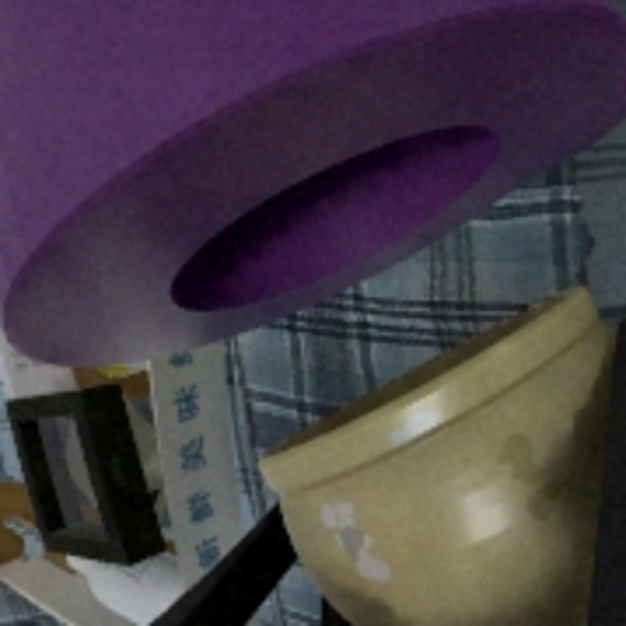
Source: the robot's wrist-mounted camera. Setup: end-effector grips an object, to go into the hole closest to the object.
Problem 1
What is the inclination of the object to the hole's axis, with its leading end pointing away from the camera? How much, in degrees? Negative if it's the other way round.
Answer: -4
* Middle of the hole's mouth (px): (341, 229)
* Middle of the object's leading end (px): (419, 373)
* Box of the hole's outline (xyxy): [169, 125, 501, 310]
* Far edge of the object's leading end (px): (415, 366)
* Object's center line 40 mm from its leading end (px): (522, 544)
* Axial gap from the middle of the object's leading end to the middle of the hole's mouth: 34.8 mm
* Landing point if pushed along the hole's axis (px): (337, 217)
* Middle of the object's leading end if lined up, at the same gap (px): (418, 374)
